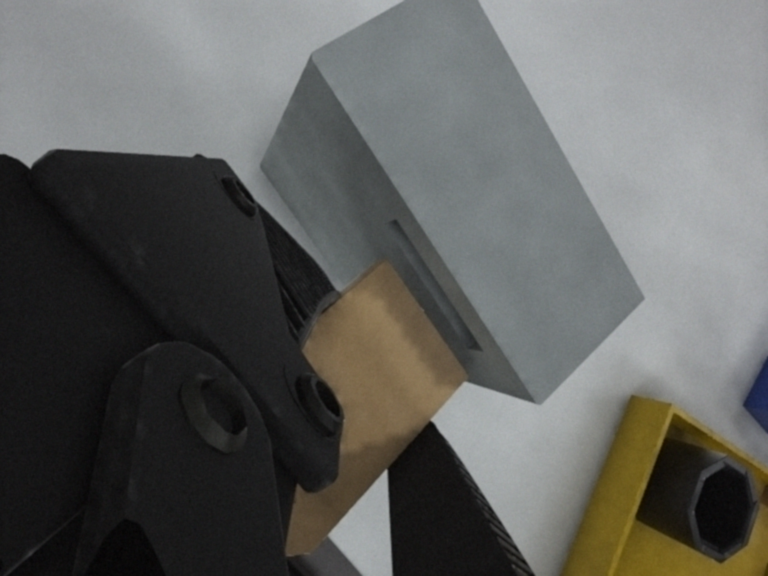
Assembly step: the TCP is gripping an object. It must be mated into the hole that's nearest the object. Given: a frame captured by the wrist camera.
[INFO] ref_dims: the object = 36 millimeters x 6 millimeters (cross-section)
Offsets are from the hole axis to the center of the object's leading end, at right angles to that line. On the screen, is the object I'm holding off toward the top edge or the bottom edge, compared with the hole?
bottom

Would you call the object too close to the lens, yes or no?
No

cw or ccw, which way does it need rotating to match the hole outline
ccw

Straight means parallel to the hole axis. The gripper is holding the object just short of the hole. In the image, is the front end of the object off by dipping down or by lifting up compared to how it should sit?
up

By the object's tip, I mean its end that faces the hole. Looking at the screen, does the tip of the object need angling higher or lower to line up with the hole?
Lower

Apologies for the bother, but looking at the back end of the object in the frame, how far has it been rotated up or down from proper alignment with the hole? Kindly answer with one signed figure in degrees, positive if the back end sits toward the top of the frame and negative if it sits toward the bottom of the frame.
-4°

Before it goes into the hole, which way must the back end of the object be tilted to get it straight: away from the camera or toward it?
The back end must be tilted 7° away from the camera.

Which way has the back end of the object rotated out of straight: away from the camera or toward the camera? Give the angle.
Toward the camera, 7°
